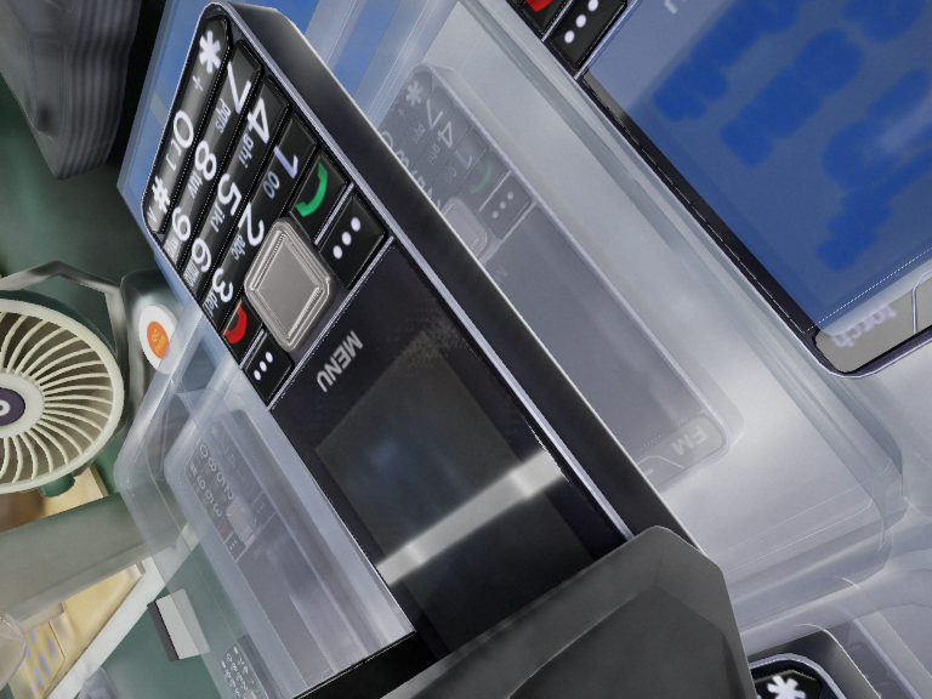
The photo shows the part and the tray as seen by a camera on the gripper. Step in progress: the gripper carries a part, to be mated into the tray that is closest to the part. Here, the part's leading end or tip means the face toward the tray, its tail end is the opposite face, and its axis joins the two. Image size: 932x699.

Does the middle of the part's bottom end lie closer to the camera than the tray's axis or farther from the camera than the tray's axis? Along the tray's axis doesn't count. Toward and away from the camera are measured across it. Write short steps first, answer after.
Leading end at [411, 355], tray at [483, 328]
Gap along the axis ≈ 25.6 mm
Pushed straight in, it lands at [496, 328]
Its miss has a component of 12.2 px closer to the camera
Scale that way ≈ 3.74 px/mm
Offset = 12.2 / 3.74 = 3.3 mm
So: Closer

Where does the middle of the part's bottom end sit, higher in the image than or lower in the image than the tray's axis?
Lower

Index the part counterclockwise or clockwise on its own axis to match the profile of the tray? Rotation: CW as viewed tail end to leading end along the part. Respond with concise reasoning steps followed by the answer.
Across its leading end, its midline runs from [239, 119] to [616, 637]
Matched to the tray, that would run from [235, 127] to [625, 633]
So it's rolled about 2° clockwise
So: Counterclockwise

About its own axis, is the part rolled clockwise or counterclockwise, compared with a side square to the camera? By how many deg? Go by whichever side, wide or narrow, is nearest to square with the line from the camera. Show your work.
Across its leading end, its midline runs from [239, 119] to [616, 637]
Square to the camera, that would run from [277, 54] to [541, 648]
So it's rolled about 17° counterclockwise
So: Counterclockwise, 17°

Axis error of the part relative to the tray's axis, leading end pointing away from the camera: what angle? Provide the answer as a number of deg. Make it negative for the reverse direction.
+1

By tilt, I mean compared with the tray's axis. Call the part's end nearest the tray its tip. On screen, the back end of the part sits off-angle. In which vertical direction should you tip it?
Up

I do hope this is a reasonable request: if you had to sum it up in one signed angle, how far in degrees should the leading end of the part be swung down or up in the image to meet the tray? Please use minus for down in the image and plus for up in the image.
-4°

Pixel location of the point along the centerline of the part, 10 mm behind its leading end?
[371, 373]

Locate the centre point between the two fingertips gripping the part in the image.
[541, 602]

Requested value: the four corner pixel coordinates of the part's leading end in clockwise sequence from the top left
[286, 5], [742, 591], [524, 670], [202, 207]

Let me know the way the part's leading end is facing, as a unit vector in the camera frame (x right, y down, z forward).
[0.59, -0.28, 0.76]

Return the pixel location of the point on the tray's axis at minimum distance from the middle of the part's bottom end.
[397, 354]
